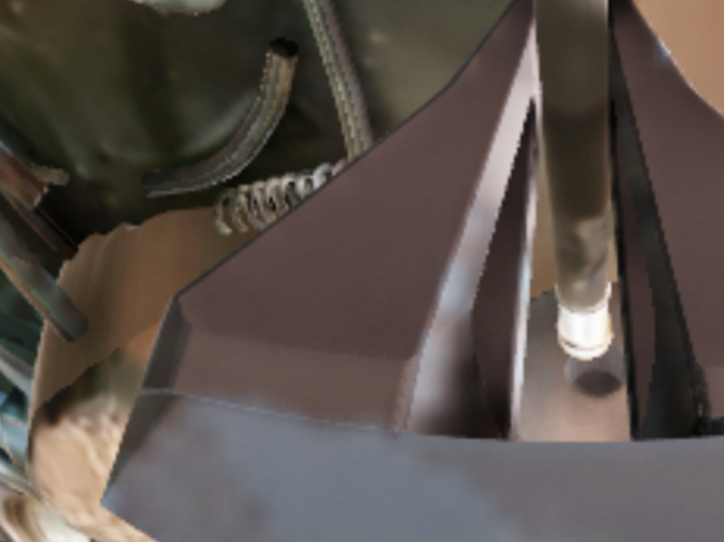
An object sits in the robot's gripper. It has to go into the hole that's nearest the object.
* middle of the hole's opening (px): [596, 369]
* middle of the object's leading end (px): [585, 338]
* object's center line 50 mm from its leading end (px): [581, 251]
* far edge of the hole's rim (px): [596, 342]
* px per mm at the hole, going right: 3.6
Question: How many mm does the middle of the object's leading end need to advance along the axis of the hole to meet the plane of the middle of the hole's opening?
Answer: Can't tell exactly at this size: about 5 to 30 mm. A closer look would help.
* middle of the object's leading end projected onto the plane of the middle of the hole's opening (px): [586, 369]
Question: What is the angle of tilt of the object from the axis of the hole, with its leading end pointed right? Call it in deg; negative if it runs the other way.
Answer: 0.4
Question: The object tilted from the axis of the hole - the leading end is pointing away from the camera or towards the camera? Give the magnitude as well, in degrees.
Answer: away, 0.4°
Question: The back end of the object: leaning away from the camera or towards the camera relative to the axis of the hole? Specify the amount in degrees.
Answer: towards, 0.4°
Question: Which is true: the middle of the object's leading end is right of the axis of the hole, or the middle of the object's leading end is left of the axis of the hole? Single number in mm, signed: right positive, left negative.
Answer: -3.0
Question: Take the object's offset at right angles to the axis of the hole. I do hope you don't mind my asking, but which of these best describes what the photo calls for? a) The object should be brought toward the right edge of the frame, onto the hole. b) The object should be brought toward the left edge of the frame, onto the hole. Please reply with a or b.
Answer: a
